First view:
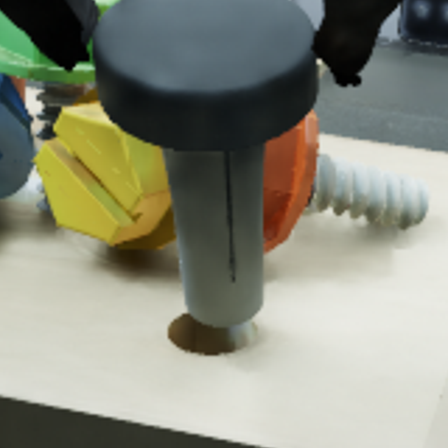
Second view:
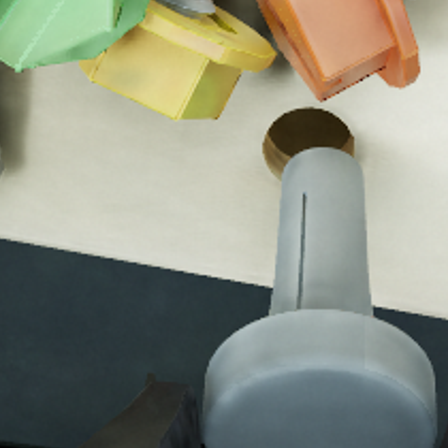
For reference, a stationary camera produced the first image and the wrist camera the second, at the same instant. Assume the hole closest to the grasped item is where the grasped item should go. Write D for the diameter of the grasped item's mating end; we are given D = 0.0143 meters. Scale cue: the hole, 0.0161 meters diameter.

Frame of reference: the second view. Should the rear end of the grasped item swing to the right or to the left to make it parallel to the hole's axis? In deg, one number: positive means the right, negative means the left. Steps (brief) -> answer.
Leading end at (323, 177)
50 mm back along its center line: (320, 412)
If it were straight, that would be at (323, 347)
The difference has a component of 2.7 px to the left
At about 7.29 px/mm, that's 2.7 / 7.29 = 0.4 mm
Its rear end leans asin(0.4 / 50) = 0° that way
Final answer: 0

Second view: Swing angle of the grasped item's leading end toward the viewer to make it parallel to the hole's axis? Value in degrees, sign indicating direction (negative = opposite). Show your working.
Leading end at (323, 177)
50 mm back along its center line: (320, 412)
If it were straight, that would be at (323, 347)
The difference has a component of 71.2 px away from the viewer
At about 5.94 px/mm, that's 71.2 / 5.94 = 12.0 mm
Its rear end leans asin(12.0 / 50) = 14° that way, so its leading end points toward the viewer
Final answer: -14

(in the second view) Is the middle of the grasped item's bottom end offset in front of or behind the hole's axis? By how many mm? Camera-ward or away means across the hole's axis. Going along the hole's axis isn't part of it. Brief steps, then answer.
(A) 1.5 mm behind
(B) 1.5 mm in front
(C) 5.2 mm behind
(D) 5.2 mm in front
The second view: leading end at (323, 177), hole at (308, 149)
The first view: leading end at (224, 299), hole at (212, 330)
Let g be the gap along the axis, d the offset away from the second view's camera, and s the offset to the right in the second view
s ≈ 2.5 mm
In the second view it looks 4.7 mm out along the axis: 0.44 g + 0.9 d - 0.01 s = 4.7
In the first view it looks 5.4 mm out along the axis: 0.84 g - 0.53 d - 0.09 s = 5.4
Solving: g = 7.6 mm, d = 1.5 mm
Final answer: A

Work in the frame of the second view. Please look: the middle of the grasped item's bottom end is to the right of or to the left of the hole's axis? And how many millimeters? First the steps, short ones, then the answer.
Leading end at (323, 177), hole at (308, 149)
Gap along the axis ≈ 7.7 mm
Pushed straight in, it lands at (323, 157)
Its miss has a component of 14.2 px to the right
Scale that way ≈ 5.66 px/mm
Offset = 14.2 / 5.66 = 2.5 mm
Final answer: Right, 2.5 mm
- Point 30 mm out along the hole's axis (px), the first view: (209, 180)
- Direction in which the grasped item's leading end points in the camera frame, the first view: [-0.07, 0.71, 0.71]
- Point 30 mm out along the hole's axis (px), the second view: (307, 234)
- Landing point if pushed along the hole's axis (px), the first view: (225, 336)
